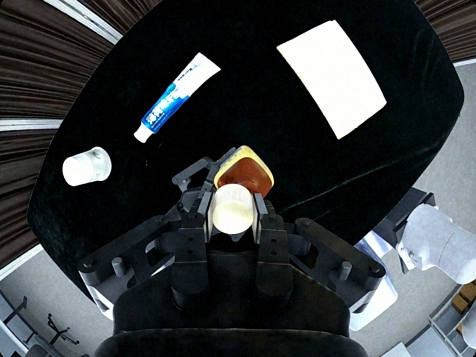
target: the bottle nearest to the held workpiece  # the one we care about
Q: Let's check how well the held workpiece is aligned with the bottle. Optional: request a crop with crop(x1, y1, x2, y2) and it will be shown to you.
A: crop(180, 150, 290, 260)
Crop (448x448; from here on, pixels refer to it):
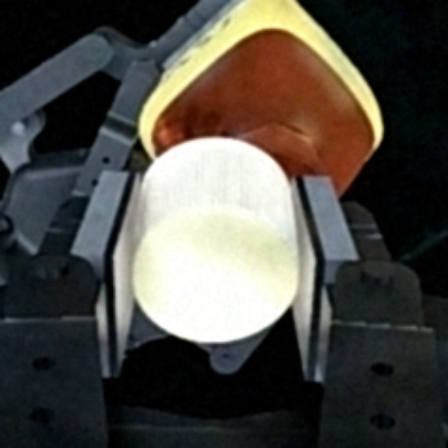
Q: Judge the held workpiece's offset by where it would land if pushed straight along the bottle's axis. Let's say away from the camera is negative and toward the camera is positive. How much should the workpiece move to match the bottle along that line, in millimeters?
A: -3.5 mm
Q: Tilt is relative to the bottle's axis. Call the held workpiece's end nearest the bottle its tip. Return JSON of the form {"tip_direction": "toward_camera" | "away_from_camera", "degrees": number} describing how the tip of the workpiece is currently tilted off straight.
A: {"tip_direction": "toward_camera", "degrees": 13.0}
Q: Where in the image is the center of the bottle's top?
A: (275, 201)
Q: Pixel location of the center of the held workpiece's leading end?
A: (217, 204)
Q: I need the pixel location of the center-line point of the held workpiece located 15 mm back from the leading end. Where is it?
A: (216, 247)
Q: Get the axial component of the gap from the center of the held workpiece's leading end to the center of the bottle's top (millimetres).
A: 11.4
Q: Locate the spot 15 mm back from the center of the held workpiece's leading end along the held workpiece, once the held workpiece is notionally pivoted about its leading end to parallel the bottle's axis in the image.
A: (214, 231)
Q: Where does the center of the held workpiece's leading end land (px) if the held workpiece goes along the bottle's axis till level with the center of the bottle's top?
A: (218, 187)
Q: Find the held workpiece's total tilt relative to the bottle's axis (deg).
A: 13.0
